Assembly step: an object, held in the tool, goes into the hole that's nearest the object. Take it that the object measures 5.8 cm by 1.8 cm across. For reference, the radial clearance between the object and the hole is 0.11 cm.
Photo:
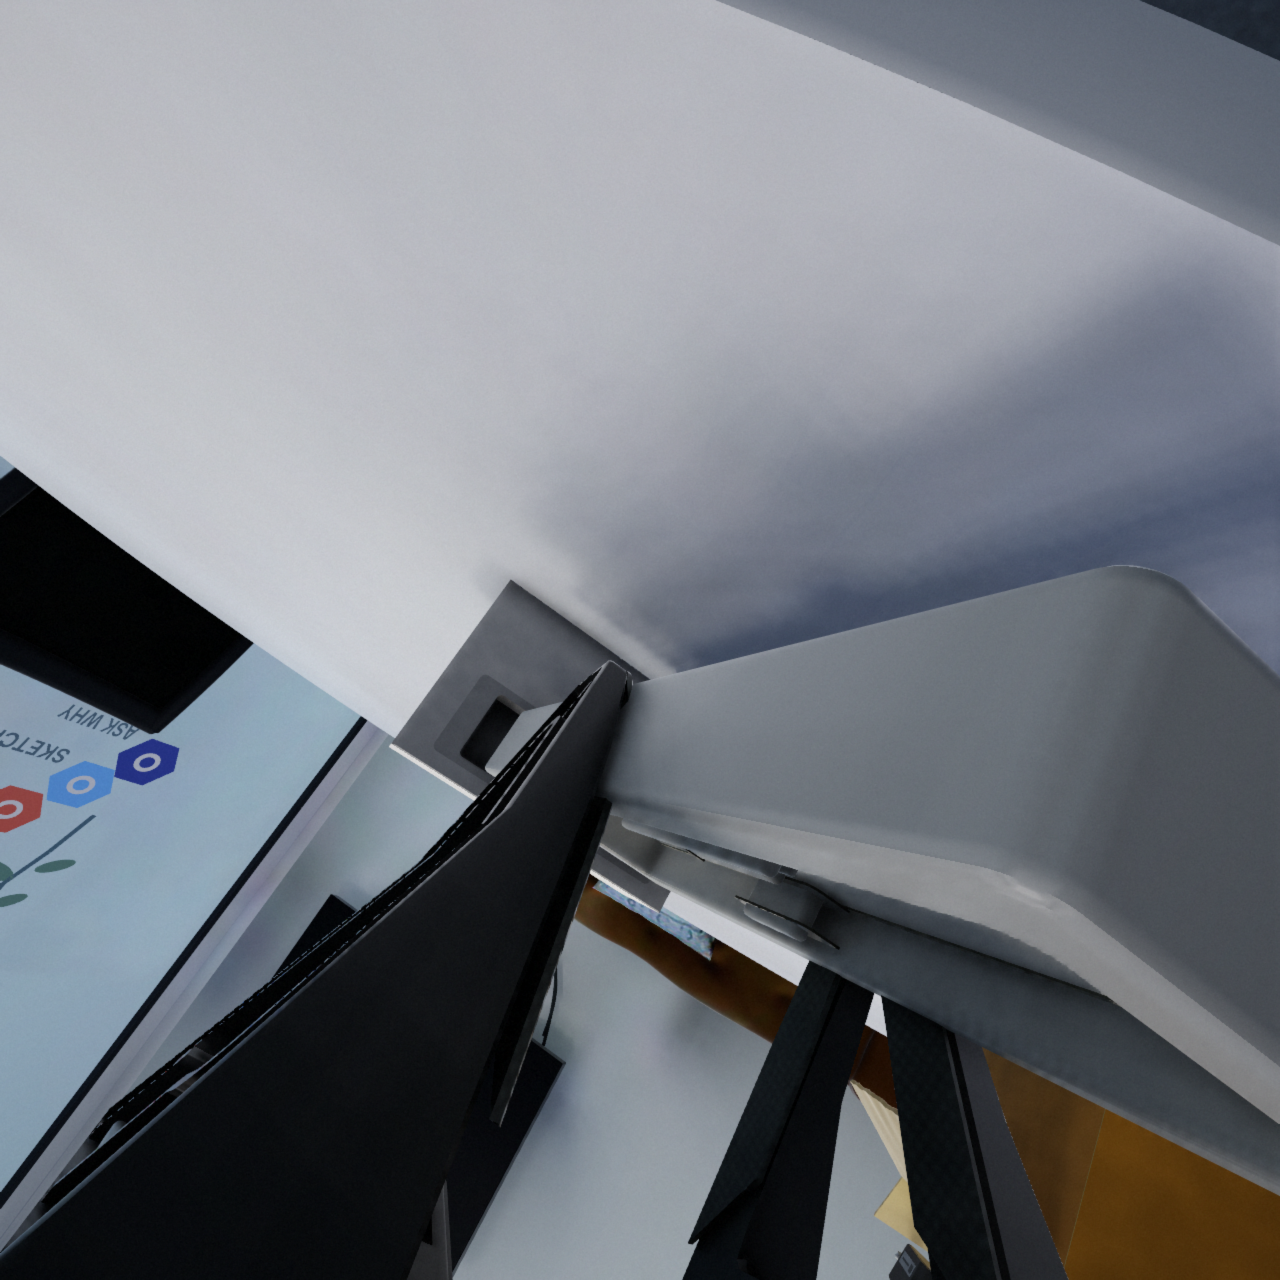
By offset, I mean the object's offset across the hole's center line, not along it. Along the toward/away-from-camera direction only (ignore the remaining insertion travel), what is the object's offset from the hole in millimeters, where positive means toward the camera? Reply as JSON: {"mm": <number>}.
{"mm": -3.1}

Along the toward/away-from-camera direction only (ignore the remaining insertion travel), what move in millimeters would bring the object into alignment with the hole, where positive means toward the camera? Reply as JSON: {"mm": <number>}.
{"mm": 3.1}

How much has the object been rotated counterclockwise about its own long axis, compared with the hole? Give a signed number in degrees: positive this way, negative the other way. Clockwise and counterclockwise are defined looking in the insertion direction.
-1

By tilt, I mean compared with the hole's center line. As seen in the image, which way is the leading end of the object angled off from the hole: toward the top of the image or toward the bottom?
top

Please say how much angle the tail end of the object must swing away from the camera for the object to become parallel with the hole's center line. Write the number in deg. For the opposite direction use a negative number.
0

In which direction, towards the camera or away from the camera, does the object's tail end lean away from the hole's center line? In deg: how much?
0°

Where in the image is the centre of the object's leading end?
x=591, y=799

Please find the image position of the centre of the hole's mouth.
x=567, y=780

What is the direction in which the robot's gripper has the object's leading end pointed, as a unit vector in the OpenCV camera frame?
[-0.35, 0.14, 0.93]

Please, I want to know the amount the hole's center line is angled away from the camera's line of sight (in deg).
15°

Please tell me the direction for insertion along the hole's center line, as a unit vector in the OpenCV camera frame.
[-0.35, 0.17, 0.92]

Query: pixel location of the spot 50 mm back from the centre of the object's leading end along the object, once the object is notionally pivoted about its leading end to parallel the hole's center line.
x=664, y=810

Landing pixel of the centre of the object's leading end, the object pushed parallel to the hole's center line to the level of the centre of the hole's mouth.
x=575, y=796
